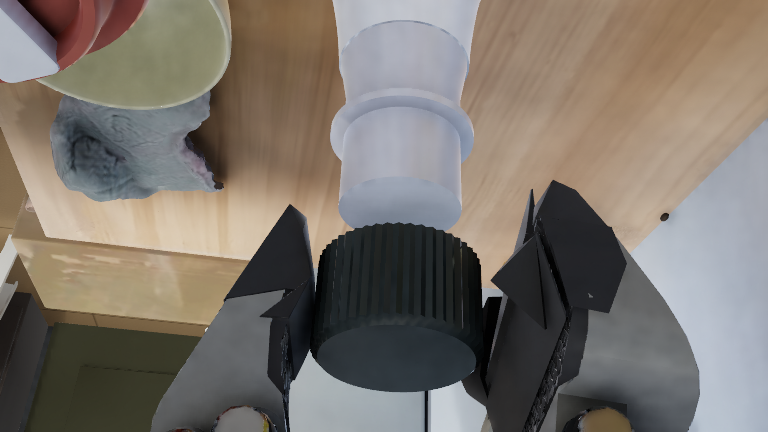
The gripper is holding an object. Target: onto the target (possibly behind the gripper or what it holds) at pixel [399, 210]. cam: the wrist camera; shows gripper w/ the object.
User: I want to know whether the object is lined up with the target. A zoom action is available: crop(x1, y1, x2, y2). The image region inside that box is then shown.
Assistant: crop(220, 80, 540, 400)
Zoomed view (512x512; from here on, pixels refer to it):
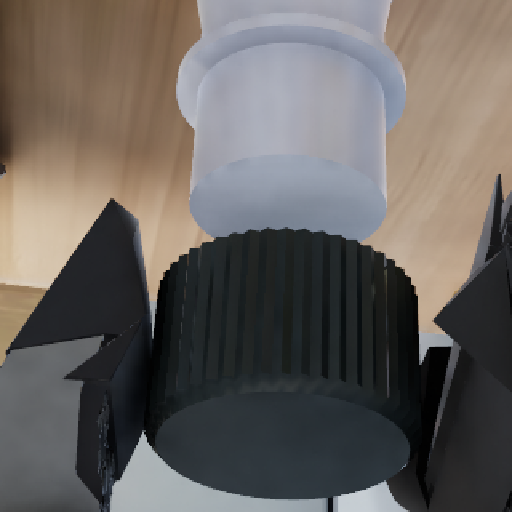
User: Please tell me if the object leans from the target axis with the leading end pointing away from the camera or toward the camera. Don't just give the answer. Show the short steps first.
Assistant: If it were straight, the object would be seen about 63° from end-on
It's seen about 59° from end-on
Its back end leans 63 - 59 = 4° toward the camera, so its leading end points away from the camera
Answer: away
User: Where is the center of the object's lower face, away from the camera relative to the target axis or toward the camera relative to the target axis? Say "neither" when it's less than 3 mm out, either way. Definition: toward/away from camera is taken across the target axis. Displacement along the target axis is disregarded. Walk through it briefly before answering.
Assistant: Leading end at (287, 301), target at (287, 209)
Gap along the axis ≈ 16.2 mm
Pushed straight on, it lands at (290, 188)
Its miss has a component of 20.8 px toward the camera
Scale that way ≈ 4.06 px/mm
Offset = 20.8 / 4.06 = 5.1 mm
Answer: toward
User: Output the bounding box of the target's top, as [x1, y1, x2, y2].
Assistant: [188, 154, 387, 257]
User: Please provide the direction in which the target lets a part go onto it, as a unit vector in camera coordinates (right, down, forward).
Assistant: [0.04, -0.86, 0.51]
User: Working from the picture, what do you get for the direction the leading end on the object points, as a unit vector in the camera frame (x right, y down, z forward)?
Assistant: [0.04, -0.81, 0.58]
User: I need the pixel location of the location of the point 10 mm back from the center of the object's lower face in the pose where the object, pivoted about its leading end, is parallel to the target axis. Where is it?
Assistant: (285, 377)
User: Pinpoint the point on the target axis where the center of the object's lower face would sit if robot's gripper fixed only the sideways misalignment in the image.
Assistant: (284, 320)
